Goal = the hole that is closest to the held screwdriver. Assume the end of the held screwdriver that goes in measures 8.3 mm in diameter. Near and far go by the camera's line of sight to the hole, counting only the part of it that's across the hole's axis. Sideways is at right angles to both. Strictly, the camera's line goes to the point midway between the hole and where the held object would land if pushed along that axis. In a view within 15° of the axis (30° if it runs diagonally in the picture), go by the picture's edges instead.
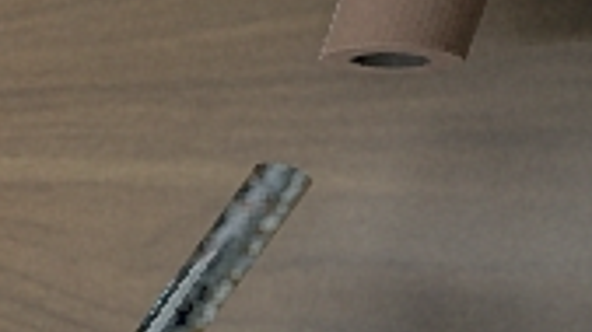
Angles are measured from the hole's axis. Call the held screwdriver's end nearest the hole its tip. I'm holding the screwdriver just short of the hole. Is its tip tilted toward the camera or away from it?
Away from the camera.

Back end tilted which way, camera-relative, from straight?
Toward the camera.

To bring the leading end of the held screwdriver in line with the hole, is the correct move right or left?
right

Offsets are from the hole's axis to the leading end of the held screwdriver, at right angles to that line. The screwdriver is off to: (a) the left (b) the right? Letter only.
a

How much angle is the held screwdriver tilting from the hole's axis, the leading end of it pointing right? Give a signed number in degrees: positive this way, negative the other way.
+13

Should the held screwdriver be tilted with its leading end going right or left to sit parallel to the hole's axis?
left
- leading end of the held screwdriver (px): (283, 174)
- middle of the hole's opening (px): (388, 60)
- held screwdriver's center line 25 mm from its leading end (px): (200, 289)
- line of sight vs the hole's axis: 75°
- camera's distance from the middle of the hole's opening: 21.2 cm
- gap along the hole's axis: 21.4 mm
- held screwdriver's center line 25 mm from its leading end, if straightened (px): (238, 306)
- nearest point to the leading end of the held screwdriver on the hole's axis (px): (345, 181)
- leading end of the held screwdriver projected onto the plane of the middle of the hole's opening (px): (324, 56)
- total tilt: 19°
